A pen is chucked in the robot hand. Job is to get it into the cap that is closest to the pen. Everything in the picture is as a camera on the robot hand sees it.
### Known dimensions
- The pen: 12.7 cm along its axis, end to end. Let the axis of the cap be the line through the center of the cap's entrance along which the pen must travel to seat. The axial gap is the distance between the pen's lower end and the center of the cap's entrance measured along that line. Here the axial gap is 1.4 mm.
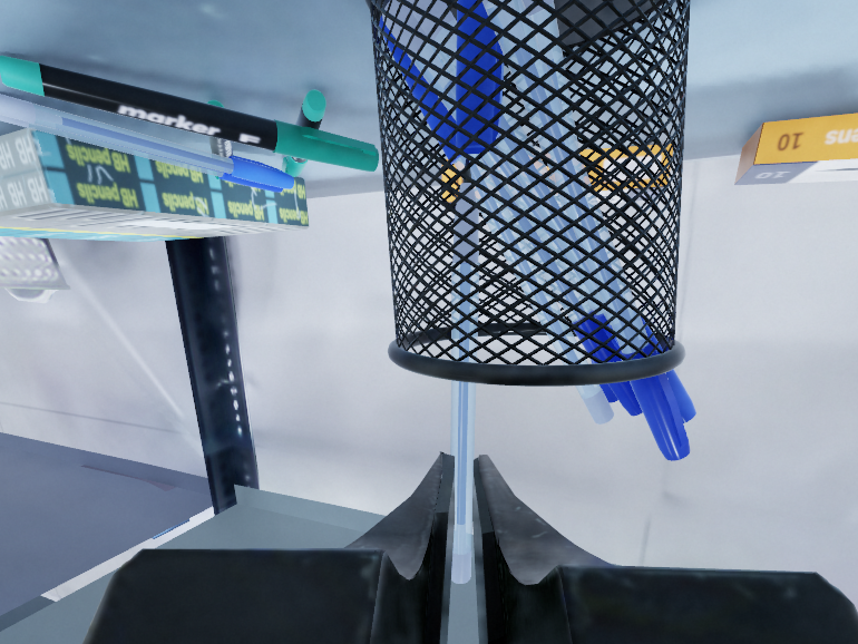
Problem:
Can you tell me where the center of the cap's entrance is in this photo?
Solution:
[475, 150]
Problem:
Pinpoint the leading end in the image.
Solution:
[467, 156]
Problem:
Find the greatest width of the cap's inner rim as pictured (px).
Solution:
30 px
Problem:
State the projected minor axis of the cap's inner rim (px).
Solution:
6 px
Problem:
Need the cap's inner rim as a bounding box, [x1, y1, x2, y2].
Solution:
[460, 147, 489, 153]
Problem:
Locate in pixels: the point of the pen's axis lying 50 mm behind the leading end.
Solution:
[463, 355]
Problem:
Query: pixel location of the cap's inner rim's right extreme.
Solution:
[490, 149]
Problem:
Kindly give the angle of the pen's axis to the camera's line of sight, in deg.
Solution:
79 degrees
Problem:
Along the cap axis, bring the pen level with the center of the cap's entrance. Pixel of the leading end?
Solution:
[467, 150]
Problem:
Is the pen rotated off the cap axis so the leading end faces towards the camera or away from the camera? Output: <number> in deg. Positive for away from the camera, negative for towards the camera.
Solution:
1
